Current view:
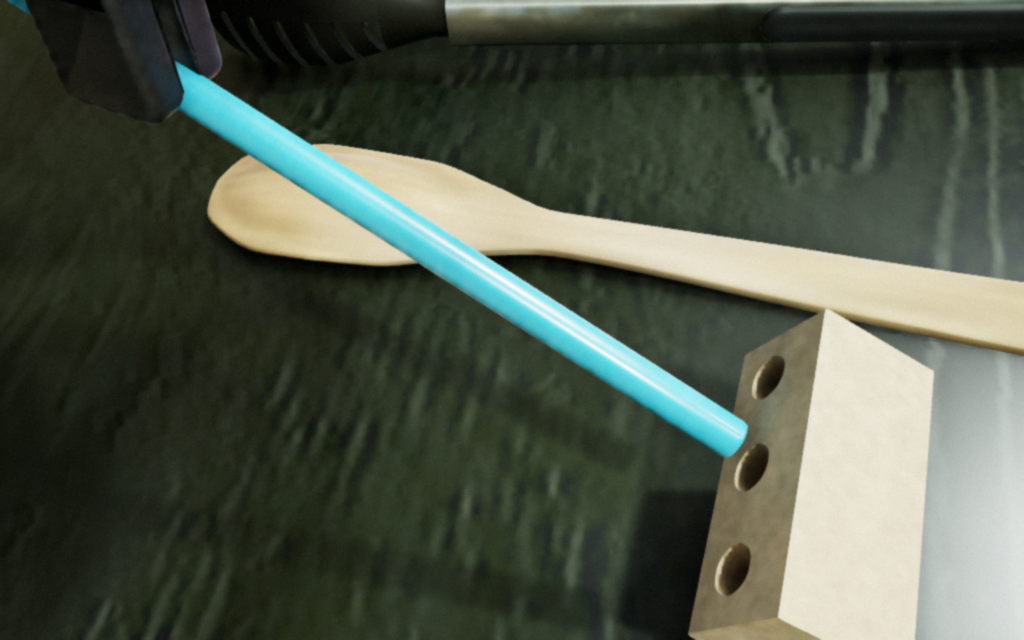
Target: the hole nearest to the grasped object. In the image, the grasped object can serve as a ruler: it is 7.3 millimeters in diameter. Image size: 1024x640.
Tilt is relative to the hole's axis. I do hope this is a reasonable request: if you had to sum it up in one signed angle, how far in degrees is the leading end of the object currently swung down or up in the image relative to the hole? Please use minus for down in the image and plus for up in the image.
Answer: -4°
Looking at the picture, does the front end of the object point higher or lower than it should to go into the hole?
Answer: lower
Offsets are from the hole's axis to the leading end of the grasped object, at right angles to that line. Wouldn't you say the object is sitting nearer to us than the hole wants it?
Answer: No
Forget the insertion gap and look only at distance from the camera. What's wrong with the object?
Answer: Too far from the camera.
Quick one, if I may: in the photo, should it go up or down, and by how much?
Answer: Down, 2.7 mm
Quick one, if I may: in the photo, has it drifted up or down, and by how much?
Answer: Up, 2.7 mm
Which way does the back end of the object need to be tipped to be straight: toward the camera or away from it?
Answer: The back end needs to be tipped toward the camera.
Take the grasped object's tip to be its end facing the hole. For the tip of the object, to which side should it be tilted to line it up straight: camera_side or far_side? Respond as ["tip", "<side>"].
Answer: ["tip", "far_side"]
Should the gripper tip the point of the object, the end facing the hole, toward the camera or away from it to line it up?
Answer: Away from it
